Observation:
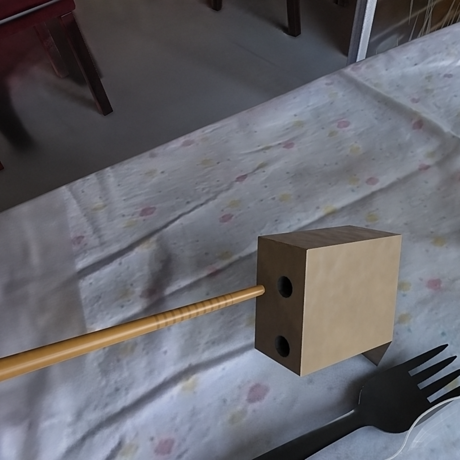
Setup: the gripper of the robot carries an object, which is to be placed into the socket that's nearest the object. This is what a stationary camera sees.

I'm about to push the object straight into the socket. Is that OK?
No. Swing the object's rear end 4° up in the image and 6° toward the camera, pivoting on its leading end. Shift the object 0.50 cm away from the camera. Then push it straight in.

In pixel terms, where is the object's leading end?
(263, 288)

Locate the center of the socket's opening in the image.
(284, 286)

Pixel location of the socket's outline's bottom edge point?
(287, 297)

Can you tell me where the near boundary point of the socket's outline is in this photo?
(292, 285)

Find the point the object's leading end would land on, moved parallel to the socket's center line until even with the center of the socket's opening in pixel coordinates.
(292, 282)
